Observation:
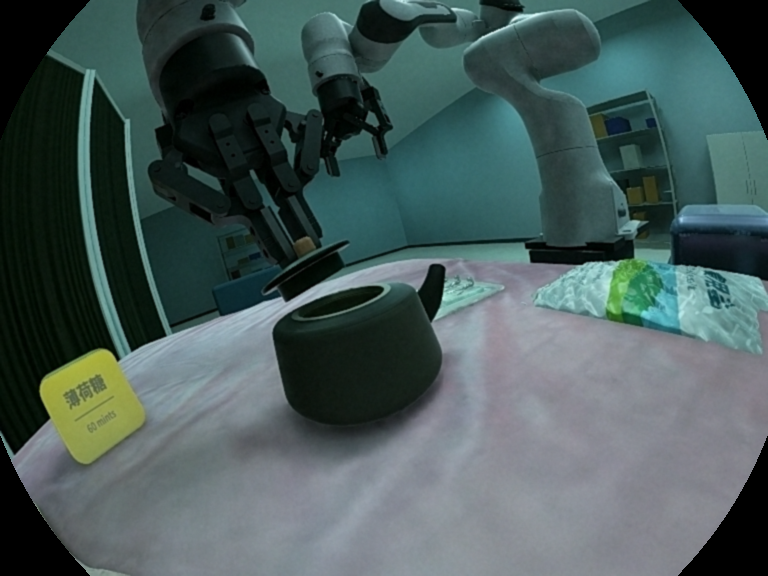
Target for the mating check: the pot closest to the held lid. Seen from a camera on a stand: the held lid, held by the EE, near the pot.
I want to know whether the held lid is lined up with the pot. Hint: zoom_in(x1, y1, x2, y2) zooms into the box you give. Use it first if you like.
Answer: zoom_in(220, 190, 420, 390)
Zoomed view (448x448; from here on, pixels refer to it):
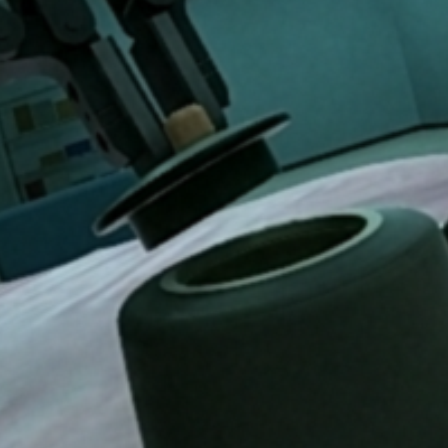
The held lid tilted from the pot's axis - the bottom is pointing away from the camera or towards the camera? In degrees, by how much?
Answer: 6° towards
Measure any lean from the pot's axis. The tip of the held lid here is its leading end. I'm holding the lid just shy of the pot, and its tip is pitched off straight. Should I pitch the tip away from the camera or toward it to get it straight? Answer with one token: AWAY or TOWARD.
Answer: AWAY
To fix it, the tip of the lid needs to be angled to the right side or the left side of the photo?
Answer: It needs to be angled to the left side.
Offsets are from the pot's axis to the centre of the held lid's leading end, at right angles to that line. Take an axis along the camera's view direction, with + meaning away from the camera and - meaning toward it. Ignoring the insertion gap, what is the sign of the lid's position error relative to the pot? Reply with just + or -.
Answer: +
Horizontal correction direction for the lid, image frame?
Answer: right
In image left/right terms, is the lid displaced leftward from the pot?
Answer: Yes
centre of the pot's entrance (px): (269, 246)
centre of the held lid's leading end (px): (214, 211)
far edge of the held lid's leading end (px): (217, 208)
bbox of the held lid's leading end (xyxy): [147, 171, 282, 253]
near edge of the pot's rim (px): (280, 269)
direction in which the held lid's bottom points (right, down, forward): [0.49, 0.86, 0.15]
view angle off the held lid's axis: 89°
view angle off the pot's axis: 78°
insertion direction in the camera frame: [0.25, 0.94, 0.21]
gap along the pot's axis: 1.10 cm
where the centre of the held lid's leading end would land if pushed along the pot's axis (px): (226, 250)
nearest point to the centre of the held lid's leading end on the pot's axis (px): (257, 204)
